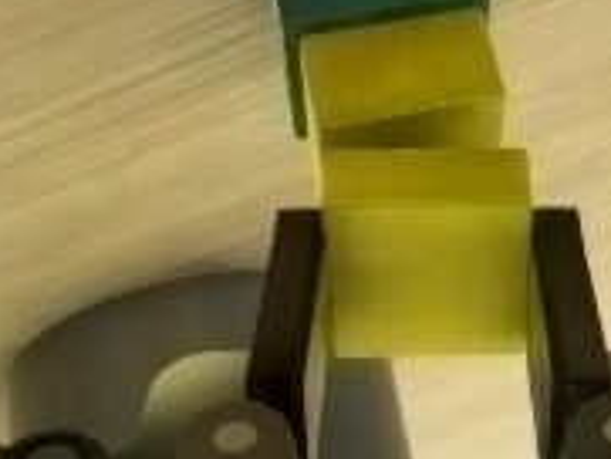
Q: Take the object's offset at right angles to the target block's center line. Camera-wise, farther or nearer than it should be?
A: Nearer

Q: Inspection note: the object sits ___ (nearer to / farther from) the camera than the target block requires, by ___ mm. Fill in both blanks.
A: Nearer to, 5.0 mm

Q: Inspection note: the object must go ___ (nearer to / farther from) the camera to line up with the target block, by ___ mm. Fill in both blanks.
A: Farther from, 5.0 mm

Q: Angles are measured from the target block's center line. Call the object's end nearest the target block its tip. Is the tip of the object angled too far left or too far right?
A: Too far right

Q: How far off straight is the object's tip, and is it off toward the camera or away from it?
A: 18°, away from the camera

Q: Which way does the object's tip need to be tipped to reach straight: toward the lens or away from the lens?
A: Toward the lens, by 18°.
